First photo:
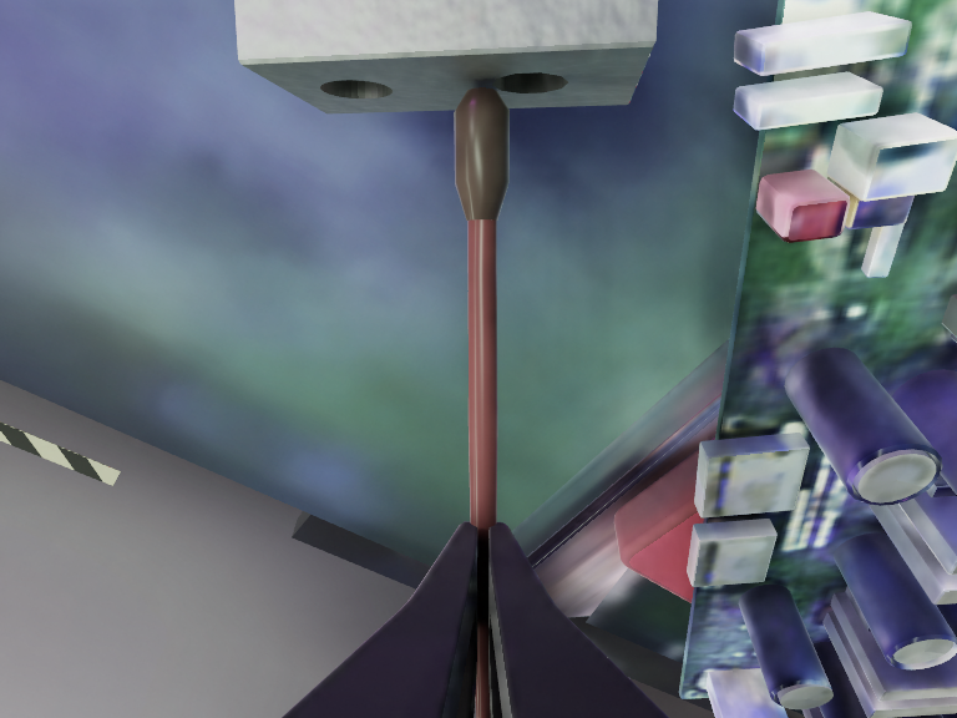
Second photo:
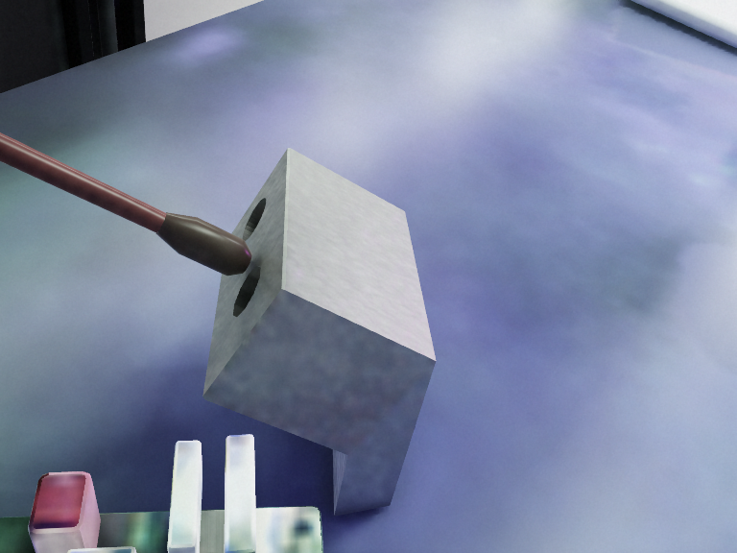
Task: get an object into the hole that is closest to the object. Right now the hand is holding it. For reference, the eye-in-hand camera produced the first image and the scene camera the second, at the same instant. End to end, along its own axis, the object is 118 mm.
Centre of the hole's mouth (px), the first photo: x=530, y=83
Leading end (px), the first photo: x=481, y=91
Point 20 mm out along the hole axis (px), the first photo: x=528, y=212
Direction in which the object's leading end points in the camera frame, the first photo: [-0.01, -0.98, -0.17]
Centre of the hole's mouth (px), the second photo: x=246, y=291
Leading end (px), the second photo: x=246, y=263
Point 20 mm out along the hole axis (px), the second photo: x=158, y=250
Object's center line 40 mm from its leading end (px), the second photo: x=67, y=178
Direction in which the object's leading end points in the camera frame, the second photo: [0.83, 0.41, 0.38]
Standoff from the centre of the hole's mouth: 1.3 mm
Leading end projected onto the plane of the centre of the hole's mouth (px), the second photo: x=251, y=265
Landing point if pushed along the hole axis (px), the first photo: x=481, y=83
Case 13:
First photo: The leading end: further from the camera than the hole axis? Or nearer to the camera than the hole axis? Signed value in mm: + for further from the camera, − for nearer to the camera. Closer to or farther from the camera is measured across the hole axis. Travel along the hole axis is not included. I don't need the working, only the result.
-0.6
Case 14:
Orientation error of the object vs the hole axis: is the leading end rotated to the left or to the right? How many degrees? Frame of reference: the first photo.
0 degrees
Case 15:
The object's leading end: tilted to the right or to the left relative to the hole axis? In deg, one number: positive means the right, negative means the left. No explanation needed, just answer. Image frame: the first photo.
0
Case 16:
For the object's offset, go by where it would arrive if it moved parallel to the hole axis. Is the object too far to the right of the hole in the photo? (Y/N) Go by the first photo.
N
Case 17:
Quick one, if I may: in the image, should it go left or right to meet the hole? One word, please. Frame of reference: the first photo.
right
